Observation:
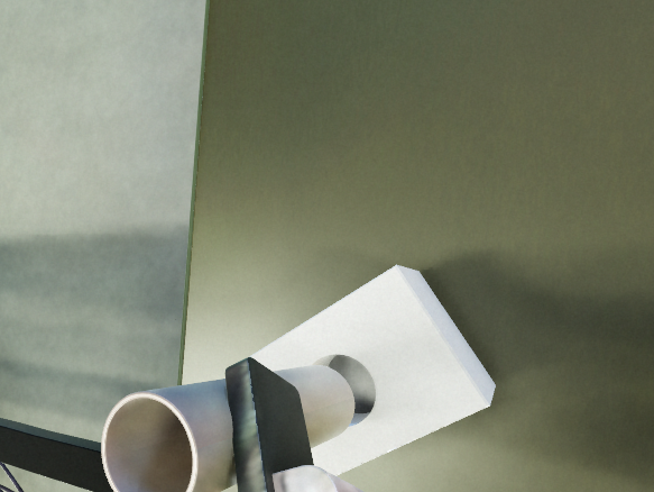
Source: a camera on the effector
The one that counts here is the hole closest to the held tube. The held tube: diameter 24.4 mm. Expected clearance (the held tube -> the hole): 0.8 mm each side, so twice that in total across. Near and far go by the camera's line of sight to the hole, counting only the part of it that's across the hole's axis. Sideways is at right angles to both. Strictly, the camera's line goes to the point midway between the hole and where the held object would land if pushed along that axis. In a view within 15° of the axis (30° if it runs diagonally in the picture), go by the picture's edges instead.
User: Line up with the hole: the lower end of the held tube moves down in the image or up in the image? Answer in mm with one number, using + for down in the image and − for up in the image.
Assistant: -0.4
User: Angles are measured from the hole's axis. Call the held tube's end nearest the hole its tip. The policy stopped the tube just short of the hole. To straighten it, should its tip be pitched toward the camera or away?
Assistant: Its tip should be pitched away from the camera.
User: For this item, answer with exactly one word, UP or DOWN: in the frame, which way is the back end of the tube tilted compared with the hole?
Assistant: UP
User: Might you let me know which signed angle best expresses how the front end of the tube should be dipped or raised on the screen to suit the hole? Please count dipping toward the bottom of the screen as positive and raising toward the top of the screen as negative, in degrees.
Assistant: -4°
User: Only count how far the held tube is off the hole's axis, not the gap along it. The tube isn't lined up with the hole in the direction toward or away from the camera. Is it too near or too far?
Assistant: Too far
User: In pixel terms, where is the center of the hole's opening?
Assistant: (338, 390)
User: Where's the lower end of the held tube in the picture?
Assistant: (318, 402)
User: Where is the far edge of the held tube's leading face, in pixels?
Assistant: (288, 417)
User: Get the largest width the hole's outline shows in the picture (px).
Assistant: 76
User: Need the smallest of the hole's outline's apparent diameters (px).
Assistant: 70
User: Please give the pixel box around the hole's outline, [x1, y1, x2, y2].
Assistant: [303, 354, 375, 427]
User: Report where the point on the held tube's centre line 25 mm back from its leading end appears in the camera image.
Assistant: (285, 412)
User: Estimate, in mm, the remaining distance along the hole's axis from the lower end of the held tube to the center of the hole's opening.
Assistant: 18.5 mm
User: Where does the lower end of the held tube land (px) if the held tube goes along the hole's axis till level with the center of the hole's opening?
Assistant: (334, 393)
